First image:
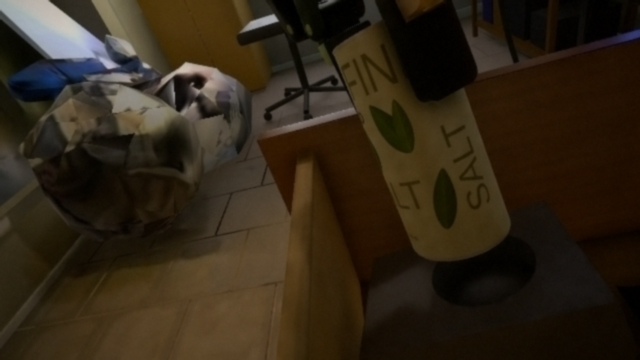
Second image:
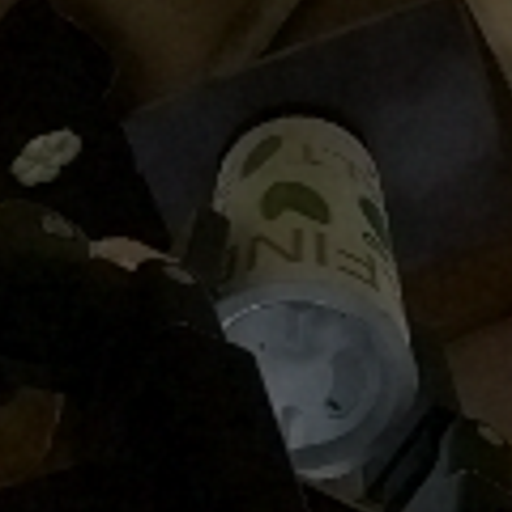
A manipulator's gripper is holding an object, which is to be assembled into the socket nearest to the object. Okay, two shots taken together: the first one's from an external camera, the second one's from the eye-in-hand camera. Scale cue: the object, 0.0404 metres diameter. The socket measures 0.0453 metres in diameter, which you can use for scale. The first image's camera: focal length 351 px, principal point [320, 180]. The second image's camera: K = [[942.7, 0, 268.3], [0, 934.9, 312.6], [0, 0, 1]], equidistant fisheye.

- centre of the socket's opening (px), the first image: [479, 267]
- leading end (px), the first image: [460, 236]
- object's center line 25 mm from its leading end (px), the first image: [440, 184]
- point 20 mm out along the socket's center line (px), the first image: [461, 232]
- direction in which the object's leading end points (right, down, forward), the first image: [0.41, 0.89, 0.19]
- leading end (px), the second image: [298, 190]
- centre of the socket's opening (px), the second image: [296, 184]
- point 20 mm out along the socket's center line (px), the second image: [300, 201]
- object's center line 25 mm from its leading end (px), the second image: [297, 229]
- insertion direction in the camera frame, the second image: [-0.01, -0.35, 0.94]
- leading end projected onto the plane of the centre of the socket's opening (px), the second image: [295, 173]
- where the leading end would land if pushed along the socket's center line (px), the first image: [479, 271]
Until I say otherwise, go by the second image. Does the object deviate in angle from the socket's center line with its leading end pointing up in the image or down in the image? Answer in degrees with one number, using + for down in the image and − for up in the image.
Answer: -8
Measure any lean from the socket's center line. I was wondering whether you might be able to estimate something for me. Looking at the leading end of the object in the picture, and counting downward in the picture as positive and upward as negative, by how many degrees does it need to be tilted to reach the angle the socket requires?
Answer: +8°
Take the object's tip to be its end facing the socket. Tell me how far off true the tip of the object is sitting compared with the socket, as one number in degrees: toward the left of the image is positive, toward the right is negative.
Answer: -3°
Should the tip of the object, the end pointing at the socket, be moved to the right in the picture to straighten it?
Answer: No
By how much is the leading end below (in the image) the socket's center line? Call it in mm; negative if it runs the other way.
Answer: -2.9
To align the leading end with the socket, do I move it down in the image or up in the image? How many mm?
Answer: down, 2.9 mm
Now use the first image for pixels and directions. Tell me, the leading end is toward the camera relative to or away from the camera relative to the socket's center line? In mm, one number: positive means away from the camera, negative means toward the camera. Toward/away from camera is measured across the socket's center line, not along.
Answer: -2.7
